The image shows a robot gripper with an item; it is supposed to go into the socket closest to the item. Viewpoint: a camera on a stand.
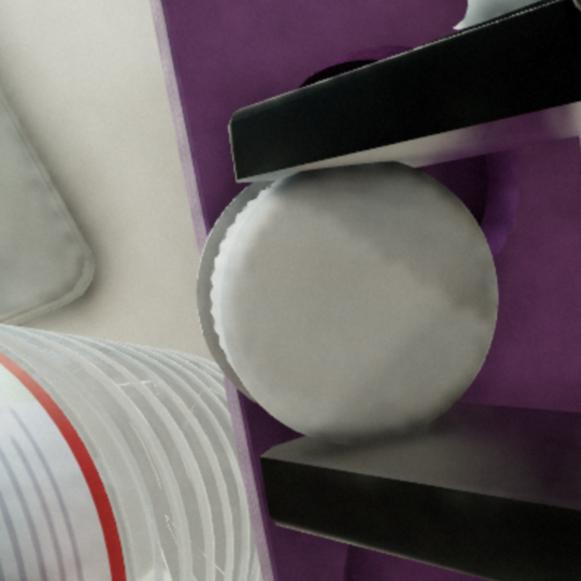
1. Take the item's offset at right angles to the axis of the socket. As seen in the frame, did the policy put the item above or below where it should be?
Below
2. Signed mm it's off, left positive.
11.6 mm
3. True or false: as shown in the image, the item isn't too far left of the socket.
False
